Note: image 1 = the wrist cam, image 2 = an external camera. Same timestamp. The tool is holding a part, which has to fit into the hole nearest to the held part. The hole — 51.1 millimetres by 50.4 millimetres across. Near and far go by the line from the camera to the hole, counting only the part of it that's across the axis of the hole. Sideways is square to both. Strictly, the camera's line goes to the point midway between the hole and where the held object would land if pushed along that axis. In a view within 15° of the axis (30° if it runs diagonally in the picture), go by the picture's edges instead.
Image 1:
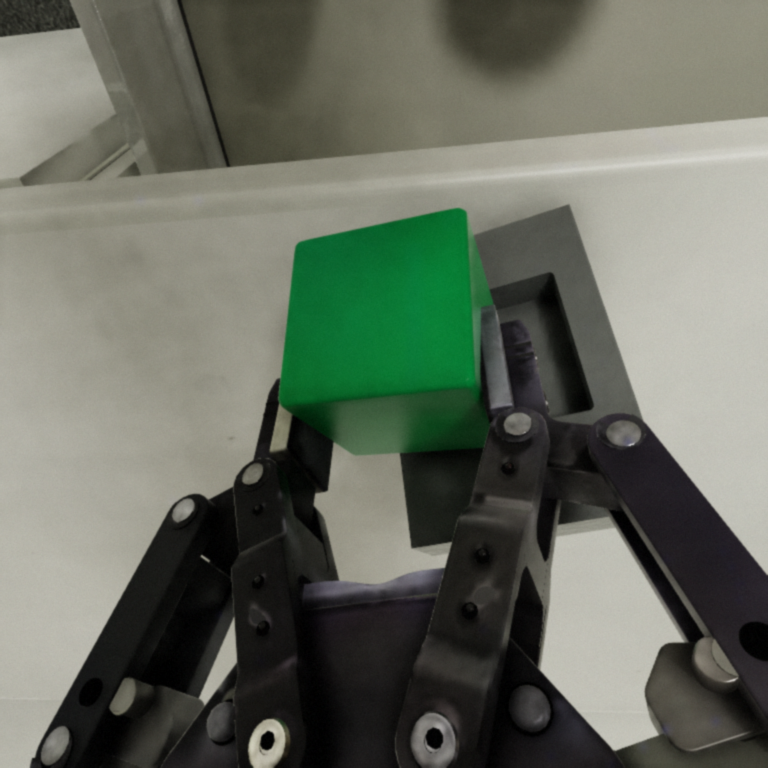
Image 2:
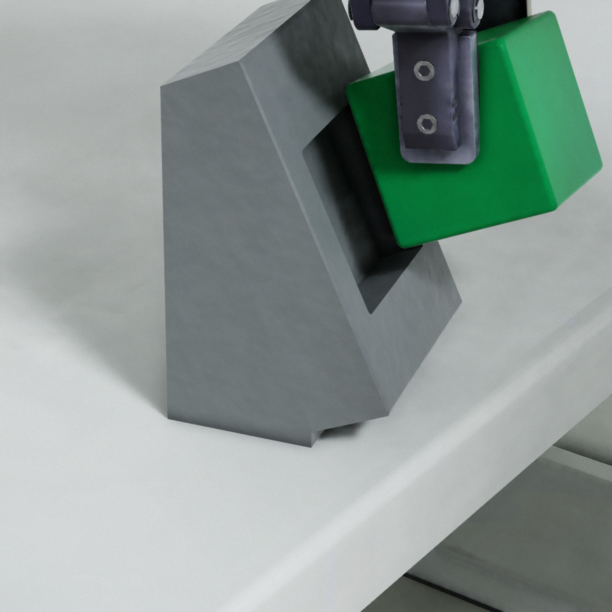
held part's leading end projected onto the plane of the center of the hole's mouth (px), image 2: (384, 154)
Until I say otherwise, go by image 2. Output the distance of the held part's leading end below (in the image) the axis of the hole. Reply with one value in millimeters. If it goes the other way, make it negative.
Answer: -11
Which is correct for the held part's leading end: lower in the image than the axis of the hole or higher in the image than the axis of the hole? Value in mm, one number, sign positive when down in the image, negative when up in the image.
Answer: -11
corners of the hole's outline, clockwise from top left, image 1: (412, 311), (553, 270), (595, 408), (432, 444)
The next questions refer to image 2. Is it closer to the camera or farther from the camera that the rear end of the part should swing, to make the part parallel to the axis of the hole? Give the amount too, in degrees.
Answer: farther, 1°
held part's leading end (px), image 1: (424, 379)
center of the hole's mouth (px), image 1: (494, 355)
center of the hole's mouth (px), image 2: (365, 200)
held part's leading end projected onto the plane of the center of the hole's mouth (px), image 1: (428, 386)
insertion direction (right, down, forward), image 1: [0.35, 0.37, 0.86]
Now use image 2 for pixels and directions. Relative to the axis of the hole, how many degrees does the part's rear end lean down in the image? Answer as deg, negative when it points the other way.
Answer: 0
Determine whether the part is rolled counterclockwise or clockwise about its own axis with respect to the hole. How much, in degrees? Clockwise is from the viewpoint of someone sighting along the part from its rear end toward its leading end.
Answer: clockwise, 8°
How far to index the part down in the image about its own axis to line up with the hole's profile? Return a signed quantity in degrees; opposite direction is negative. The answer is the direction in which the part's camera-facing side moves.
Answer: 8
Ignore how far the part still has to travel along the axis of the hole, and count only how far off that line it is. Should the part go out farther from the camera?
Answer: No
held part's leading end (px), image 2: (401, 150)
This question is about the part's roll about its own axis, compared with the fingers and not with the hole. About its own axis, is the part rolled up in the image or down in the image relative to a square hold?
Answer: up
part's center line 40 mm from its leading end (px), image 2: (524, 115)
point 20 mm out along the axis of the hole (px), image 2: (427, 183)
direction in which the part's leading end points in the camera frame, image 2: [-0.85, 0.21, 0.48]
